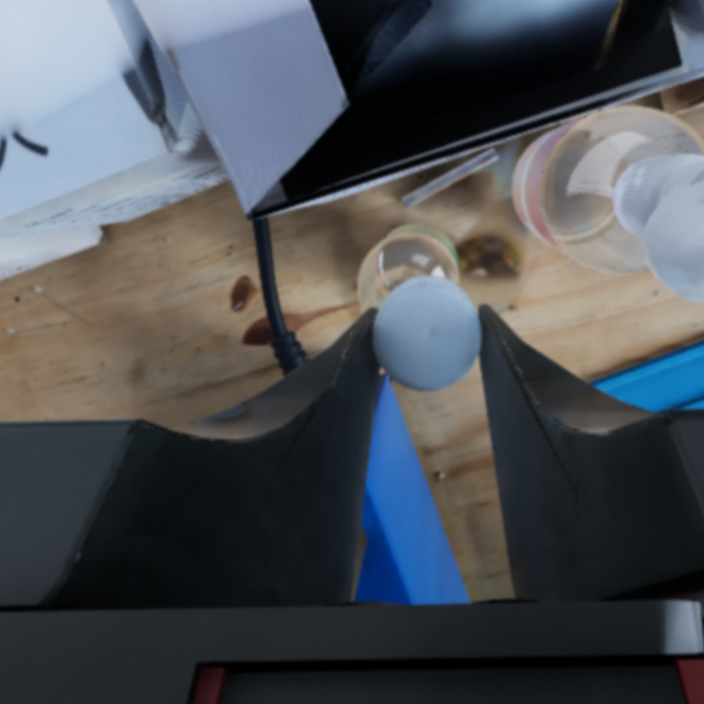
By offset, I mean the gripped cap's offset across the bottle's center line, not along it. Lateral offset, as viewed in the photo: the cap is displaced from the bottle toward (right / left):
Right
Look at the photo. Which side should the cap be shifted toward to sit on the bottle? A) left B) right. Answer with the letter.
A
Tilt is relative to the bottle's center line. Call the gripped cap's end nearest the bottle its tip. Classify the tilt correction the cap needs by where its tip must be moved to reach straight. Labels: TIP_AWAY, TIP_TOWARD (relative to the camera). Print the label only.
TIP_TOWARD
